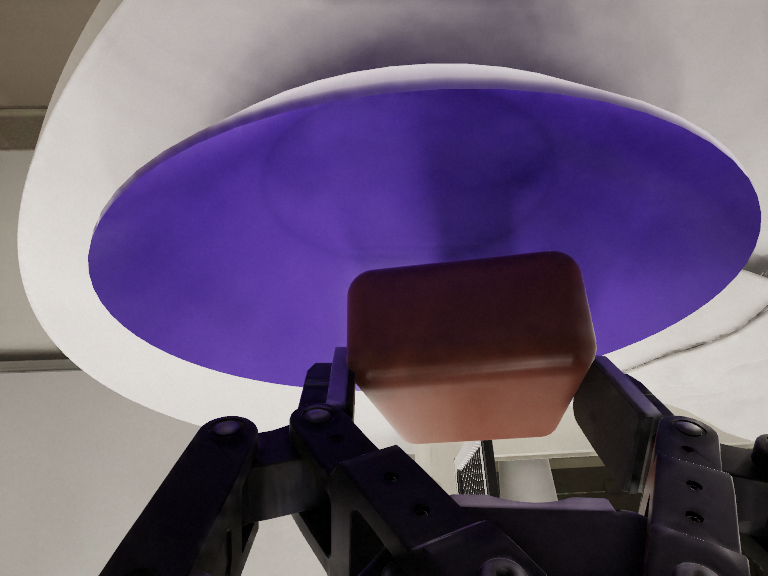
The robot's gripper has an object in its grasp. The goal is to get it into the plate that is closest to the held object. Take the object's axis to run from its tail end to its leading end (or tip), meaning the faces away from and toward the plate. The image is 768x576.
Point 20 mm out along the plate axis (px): [421, 366]
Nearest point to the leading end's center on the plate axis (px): [417, 312]
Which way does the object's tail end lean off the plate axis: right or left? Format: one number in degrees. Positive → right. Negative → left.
-1
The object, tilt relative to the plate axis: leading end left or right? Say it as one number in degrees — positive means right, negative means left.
1
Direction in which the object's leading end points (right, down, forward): [-0.03, -0.90, 0.44]
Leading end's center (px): [465, 318]
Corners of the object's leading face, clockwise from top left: [355, 267], [565, 243], [538, 353], [403, 364]
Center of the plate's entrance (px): [416, 310]
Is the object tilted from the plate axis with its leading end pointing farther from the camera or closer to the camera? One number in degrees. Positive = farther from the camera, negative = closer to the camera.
0
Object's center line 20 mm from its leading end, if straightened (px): [471, 373]
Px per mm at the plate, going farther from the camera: 1.2
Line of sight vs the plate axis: 67°
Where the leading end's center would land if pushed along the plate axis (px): [464, 316]
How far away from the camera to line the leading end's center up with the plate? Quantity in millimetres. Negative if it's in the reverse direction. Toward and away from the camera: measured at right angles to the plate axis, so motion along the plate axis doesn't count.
-9.7
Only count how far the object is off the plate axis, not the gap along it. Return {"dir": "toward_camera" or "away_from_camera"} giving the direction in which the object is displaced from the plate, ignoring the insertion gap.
{"dir": "away_from_camera"}
